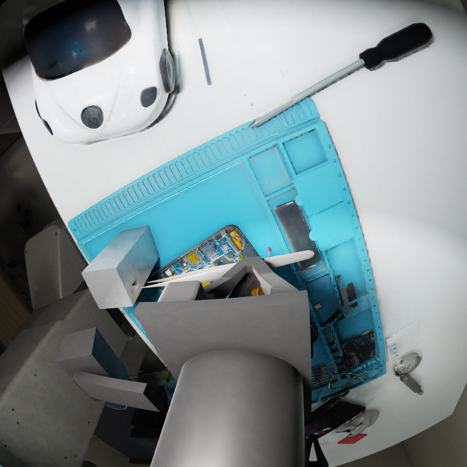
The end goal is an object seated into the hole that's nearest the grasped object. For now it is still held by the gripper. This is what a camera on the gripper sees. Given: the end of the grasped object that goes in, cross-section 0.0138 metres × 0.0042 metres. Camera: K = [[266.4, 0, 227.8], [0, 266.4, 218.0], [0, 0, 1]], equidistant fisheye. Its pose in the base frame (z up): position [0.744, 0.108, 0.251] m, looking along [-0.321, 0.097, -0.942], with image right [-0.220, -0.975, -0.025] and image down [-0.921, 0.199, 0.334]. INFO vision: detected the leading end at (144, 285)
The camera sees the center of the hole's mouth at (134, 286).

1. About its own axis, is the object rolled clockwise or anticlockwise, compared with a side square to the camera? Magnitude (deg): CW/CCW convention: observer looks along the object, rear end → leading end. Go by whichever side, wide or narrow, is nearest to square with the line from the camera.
Hard to tell from this view: probably between 2° clockwise and 26° anticlockwise. I'd look again from closer, or from another side.

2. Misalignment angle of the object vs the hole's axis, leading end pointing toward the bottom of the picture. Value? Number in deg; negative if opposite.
1

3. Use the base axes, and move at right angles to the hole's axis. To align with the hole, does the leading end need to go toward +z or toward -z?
-z

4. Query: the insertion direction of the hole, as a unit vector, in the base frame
[0.00, 1.00, 0.00]

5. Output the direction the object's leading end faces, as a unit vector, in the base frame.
[0.00, 1.00, 0.02]

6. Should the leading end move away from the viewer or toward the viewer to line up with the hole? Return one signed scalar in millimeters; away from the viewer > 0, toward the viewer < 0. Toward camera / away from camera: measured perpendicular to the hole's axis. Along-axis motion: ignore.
4.6

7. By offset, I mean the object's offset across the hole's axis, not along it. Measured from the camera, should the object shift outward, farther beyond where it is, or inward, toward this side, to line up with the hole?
Outward

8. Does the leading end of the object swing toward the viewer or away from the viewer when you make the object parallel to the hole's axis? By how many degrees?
Away, 1°

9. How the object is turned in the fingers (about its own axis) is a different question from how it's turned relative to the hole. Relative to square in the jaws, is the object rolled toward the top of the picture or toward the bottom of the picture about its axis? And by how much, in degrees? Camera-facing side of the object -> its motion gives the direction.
Unclear from this view: probably between 31° up and 4° up. A closer look or another angle would help.

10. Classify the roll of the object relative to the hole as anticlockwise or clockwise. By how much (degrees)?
Can't tell exactly from this view: somewhere between 28° clockwise and 0°. I'd look again from closer, or from another side.

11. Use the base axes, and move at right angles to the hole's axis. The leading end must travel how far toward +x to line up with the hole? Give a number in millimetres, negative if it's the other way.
-2.3
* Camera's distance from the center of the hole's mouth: 22.9 cm
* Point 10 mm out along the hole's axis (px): (145, 284)
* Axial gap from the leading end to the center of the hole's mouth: 11.4 mm
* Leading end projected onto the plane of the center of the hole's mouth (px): (132, 286)
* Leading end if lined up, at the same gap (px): (146, 284)
